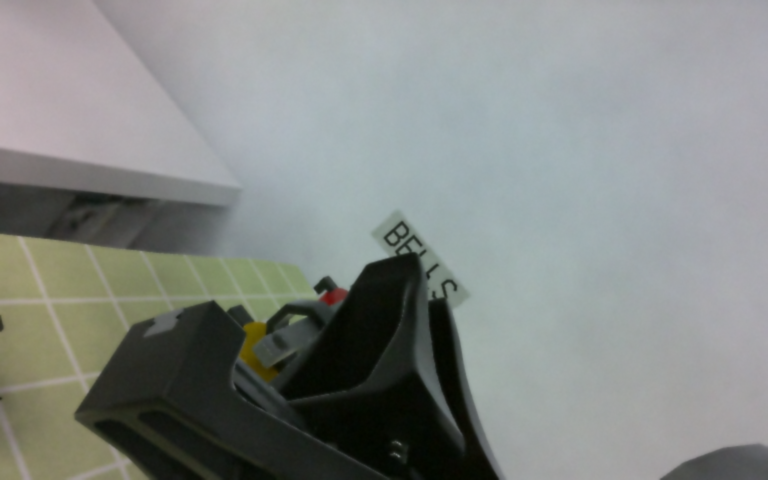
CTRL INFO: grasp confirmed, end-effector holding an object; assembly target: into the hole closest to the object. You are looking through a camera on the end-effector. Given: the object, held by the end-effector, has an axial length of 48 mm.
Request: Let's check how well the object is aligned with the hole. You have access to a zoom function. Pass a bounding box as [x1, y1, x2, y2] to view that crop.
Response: [250, 300, 350, 400]
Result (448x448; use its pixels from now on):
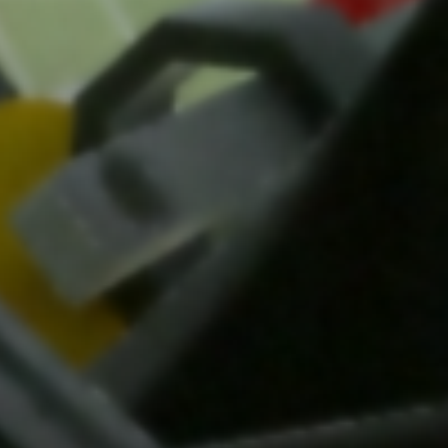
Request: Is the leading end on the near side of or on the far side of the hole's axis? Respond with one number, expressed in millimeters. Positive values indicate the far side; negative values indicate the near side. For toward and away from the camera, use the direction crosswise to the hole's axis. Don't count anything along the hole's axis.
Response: 0.2
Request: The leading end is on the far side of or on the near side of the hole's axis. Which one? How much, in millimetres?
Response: far side, 0.2 mm
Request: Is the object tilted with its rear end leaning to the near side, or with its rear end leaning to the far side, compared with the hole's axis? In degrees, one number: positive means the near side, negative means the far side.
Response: -3
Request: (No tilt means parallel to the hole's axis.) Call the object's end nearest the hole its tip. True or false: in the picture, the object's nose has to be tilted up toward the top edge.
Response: False
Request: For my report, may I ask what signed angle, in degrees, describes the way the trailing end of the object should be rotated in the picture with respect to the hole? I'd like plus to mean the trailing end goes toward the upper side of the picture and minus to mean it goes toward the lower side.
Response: +15°
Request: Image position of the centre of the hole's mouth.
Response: (136, 189)
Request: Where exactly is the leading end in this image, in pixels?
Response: (213, 243)
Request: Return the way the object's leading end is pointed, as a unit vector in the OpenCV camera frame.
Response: [-0.88, 0.44, 0.20]
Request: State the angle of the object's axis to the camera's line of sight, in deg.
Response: 65 deg
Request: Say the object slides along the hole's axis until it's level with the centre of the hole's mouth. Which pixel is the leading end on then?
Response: (197, 257)
